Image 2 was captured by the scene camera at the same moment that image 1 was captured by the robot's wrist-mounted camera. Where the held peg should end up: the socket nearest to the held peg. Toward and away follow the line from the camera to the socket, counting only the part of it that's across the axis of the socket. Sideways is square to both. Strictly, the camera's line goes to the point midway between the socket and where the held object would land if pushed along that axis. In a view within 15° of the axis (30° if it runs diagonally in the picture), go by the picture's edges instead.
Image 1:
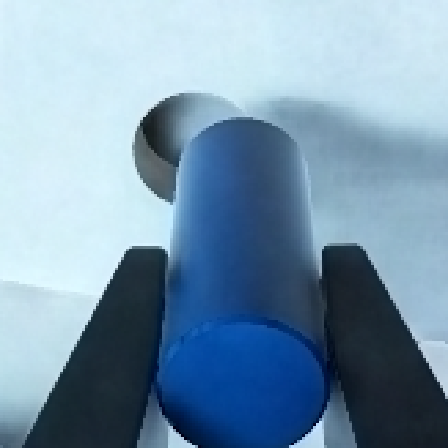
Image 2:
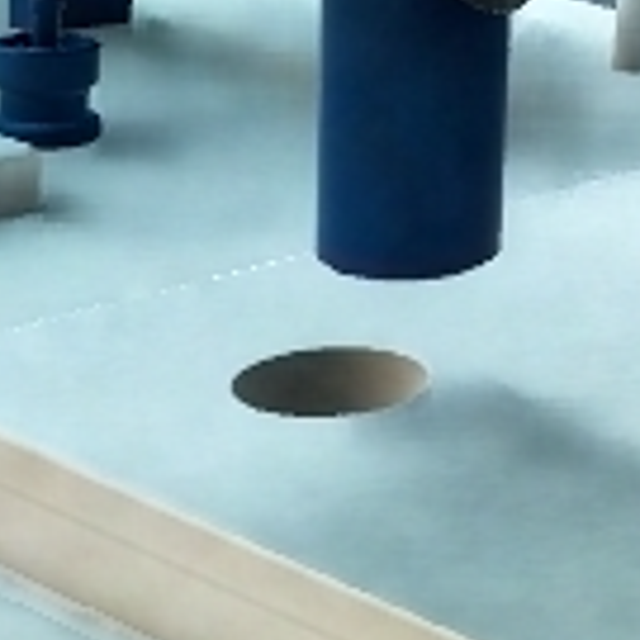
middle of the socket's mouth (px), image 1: (196, 151)
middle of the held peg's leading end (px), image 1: (242, 175)
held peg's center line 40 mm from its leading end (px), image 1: (244, 340)
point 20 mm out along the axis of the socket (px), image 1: (192, 210)
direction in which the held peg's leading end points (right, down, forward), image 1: [0.02, -0.22, 0.98]
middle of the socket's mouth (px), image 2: (333, 379)
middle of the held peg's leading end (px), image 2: (409, 252)
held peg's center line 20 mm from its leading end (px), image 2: (417, 54)
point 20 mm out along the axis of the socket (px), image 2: (345, 184)
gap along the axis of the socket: 13.8 mm
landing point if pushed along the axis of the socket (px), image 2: (400, 386)
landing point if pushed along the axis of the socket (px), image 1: (241, 137)
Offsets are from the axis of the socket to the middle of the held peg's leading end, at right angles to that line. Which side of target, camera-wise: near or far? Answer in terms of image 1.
Near.
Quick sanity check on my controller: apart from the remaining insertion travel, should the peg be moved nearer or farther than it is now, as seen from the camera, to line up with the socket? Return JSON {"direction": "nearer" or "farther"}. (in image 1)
{"direction": "farther"}
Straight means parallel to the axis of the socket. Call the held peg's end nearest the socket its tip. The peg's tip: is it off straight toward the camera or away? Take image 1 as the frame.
Toward, by 2°.
